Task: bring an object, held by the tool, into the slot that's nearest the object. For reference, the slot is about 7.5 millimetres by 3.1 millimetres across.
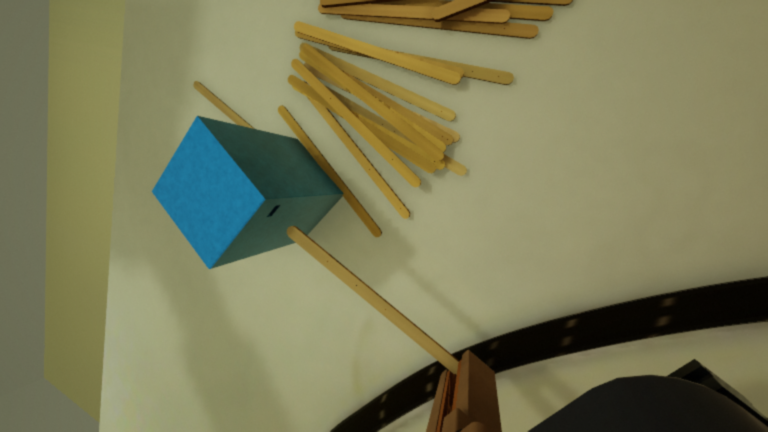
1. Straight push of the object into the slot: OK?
Not yet. Swing the object's rear end 10° left, pivoting on its leading end. Turn it 4° counterclockwise, as seen from its rear end. Shift the object 4.1 mm to the near side. Then guide it straight in.

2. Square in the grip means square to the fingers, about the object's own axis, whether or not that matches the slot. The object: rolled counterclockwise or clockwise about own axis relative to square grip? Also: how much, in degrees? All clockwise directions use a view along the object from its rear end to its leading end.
Hard to tell from this view: somewhere between 16° clockwise and 20° counterclockwise. A closer look or another angle would help.

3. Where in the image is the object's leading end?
(288, 228)

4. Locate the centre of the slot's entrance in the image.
(273, 211)

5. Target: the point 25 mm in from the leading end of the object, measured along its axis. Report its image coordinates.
(330, 262)

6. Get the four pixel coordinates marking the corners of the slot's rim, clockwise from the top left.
(275, 205), (280, 205), (271, 216), (266, 217)

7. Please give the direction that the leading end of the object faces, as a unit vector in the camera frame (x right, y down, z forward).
[-0.78, -0.62, 0.10]

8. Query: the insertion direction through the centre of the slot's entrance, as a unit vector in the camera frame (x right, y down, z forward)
[-0.66, -0.74, 0.16]

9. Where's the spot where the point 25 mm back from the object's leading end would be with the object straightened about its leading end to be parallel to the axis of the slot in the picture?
(322, 270)

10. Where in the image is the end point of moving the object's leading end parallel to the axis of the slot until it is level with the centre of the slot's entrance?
(276, 213)

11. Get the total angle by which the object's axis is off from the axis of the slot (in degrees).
10
